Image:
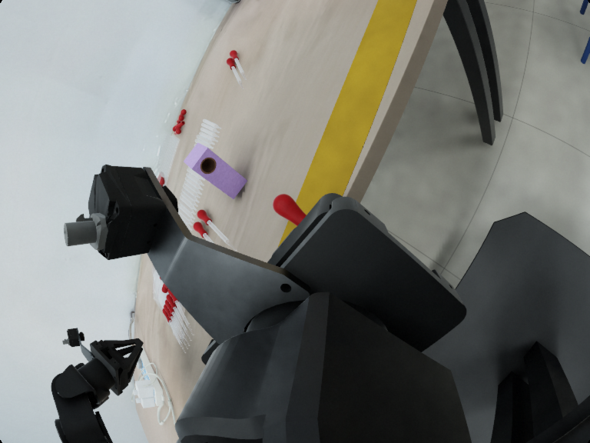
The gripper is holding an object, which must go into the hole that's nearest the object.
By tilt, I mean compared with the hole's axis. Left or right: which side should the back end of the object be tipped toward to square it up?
Left
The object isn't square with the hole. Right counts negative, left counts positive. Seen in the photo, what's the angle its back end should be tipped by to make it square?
20°
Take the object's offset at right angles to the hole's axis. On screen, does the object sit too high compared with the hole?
Yes
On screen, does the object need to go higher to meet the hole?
No
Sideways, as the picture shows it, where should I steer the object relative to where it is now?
Further left
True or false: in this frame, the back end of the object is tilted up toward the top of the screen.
False
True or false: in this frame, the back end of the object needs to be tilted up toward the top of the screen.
True
